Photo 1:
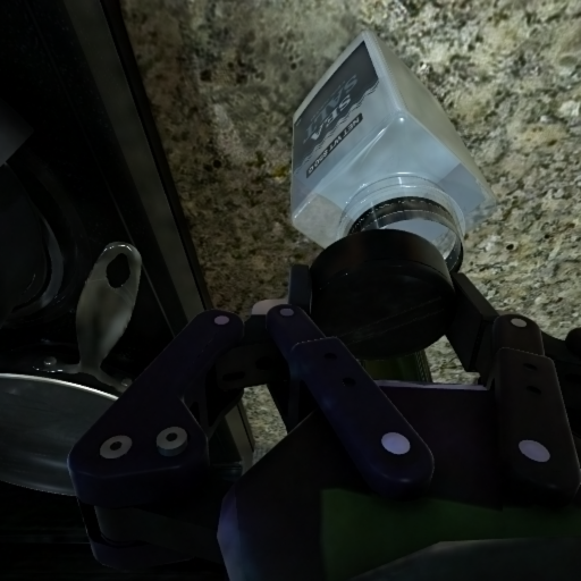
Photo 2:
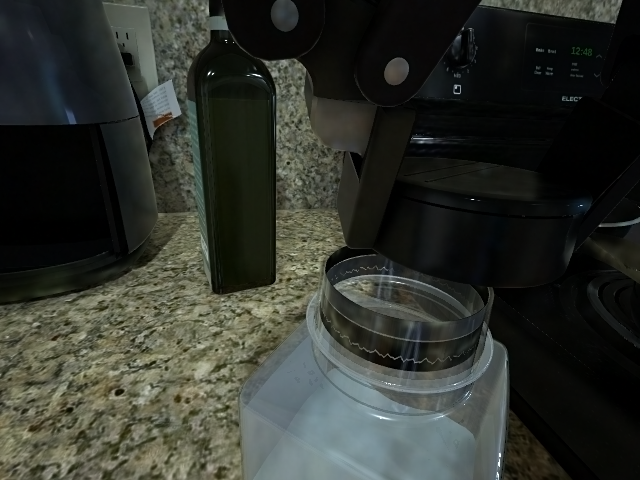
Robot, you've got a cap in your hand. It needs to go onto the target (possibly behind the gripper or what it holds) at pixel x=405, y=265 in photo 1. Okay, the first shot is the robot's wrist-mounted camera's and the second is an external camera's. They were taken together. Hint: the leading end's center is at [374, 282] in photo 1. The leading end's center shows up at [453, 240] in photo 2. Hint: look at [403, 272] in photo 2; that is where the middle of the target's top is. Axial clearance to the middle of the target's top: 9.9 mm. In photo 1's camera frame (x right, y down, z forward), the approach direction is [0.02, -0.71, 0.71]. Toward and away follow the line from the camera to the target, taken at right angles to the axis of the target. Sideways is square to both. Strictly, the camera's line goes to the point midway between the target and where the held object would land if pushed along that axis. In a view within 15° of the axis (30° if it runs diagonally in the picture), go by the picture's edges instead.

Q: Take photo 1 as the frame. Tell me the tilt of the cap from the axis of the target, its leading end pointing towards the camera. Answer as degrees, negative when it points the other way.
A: 1
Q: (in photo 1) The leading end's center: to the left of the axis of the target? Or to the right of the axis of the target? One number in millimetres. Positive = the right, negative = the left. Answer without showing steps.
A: -13.3
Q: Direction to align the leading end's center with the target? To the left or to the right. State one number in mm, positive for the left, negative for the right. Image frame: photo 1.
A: -13.3
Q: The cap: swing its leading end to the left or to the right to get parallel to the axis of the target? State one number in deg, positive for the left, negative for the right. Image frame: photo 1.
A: 1
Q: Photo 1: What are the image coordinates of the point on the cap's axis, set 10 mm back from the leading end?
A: [377, 300]
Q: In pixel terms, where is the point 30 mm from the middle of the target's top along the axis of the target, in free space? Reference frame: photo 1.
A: [420, 319]
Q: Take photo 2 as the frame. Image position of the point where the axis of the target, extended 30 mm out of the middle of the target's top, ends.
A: [421, 170]
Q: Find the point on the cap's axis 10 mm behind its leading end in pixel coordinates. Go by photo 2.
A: [460, 206]
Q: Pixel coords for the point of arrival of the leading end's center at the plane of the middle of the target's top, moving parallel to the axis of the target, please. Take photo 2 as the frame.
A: [446, 270]
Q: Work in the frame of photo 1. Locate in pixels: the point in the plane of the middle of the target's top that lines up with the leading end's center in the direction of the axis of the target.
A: [371, 265]
